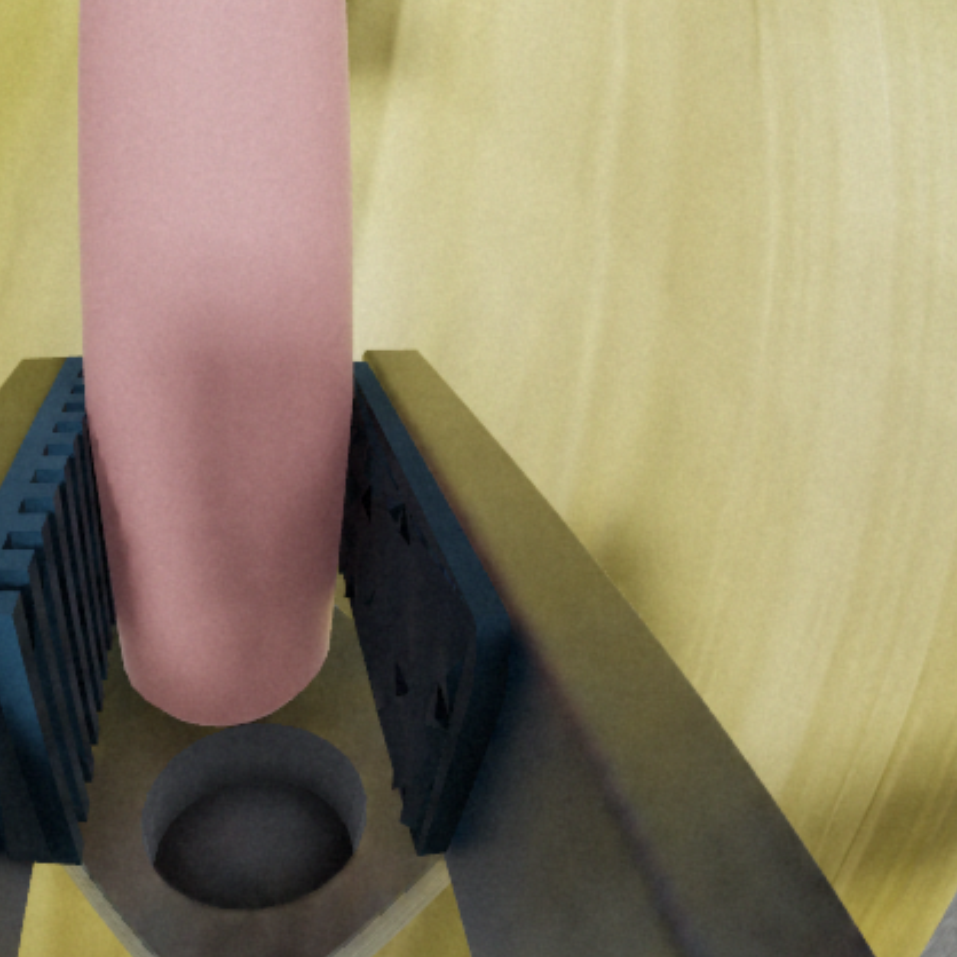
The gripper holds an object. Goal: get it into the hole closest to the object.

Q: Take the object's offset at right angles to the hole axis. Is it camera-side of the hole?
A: No.
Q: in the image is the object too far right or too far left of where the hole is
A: too far left
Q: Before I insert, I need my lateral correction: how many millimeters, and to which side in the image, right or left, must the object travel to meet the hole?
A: 3 mm, right
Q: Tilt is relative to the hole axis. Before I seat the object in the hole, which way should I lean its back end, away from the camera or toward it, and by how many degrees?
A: Toward the camera, by 3 degrees.
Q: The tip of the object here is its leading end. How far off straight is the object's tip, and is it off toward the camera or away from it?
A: 3°, toward the camera
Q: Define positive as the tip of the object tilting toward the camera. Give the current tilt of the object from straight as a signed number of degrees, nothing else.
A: 3
